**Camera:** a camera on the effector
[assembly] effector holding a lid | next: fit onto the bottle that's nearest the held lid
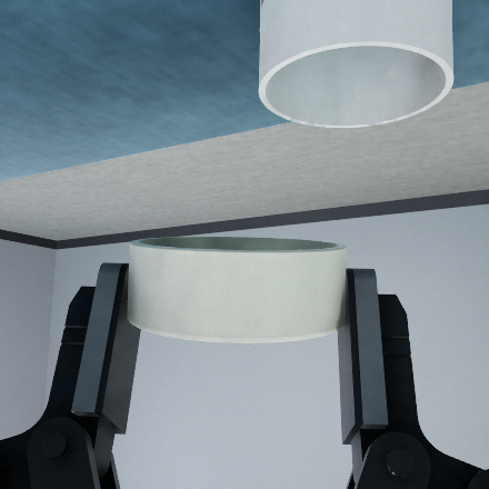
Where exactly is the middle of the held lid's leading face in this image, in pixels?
(238, 242)

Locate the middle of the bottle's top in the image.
(352, 91)

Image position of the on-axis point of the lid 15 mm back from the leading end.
(237, 302)

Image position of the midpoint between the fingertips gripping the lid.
(237, 293)

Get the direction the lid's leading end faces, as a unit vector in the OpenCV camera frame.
[0.02, -0.99, -0.10]

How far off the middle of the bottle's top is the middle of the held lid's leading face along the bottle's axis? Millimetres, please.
40.2 mm

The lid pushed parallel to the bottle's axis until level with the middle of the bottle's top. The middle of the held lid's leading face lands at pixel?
(242, 89)

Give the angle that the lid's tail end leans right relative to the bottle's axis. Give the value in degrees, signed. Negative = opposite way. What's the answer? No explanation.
-1

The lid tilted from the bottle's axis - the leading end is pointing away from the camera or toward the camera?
Toward

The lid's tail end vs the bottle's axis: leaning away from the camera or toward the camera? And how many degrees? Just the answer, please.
Away, 14°

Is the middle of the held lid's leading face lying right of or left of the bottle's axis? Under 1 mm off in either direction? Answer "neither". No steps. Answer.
Left

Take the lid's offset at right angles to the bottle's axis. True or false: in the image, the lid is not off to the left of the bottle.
False
